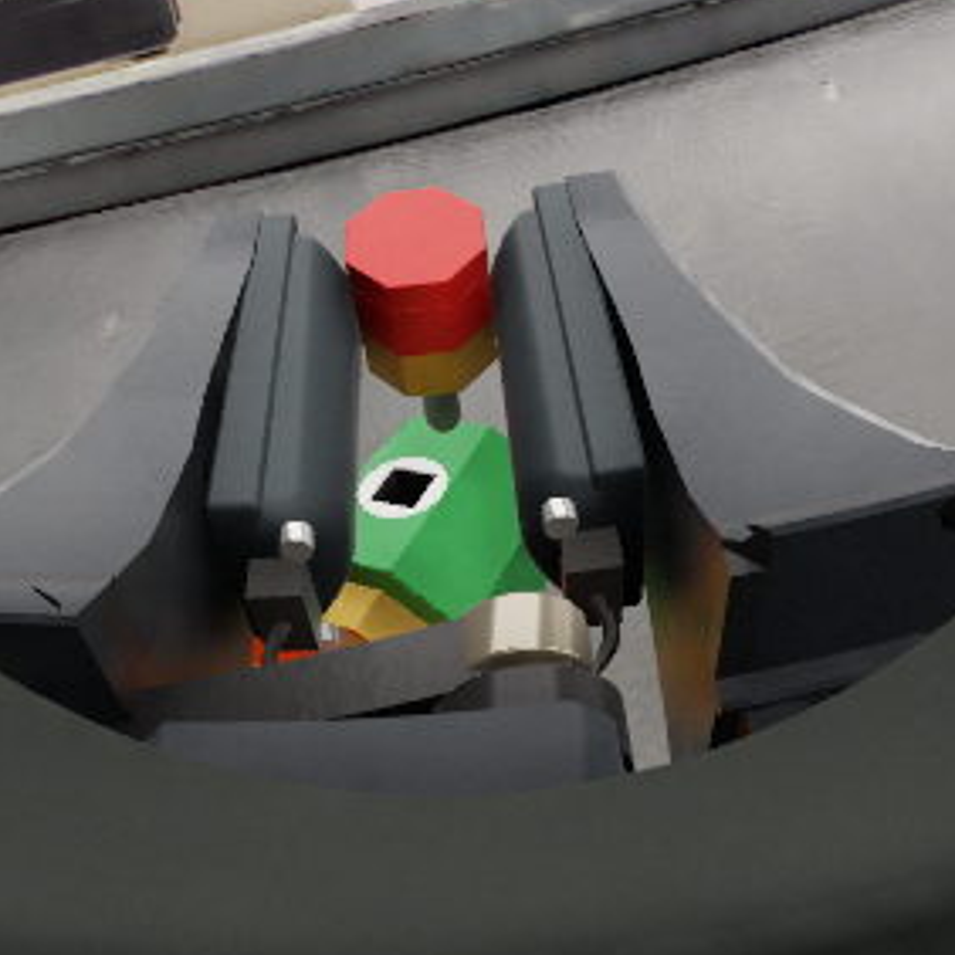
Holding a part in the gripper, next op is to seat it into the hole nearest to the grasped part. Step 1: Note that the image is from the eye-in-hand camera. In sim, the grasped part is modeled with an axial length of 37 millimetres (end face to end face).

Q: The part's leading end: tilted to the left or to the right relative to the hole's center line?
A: Left
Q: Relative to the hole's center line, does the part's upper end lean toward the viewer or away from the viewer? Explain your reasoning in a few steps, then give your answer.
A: If it were straight, the part would be seen about 53° from end-on
It's seen about 36° from end-on
Its upper end leans 53 - 36 = 17° toward the viewer, so its leading end points away from the viewer
Answer: Toward
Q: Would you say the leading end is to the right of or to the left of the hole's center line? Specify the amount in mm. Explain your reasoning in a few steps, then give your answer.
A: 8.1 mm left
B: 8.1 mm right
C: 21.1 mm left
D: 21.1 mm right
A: Leading end at (444, 423), hole at (402, 486)
Gap along the axis ≈ 9.9 mm
Pushed straight in, it lands at (459, 476)
Its miss has a component of 57.2 px to the right
Scale that way ≈ 7.07 px/mm
Offset = 57.2 / 7.07 = 8.1 mm
Answer: B
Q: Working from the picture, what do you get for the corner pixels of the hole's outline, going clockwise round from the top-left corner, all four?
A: (394, 468), (433, 475), (411, 505), (371, 497)
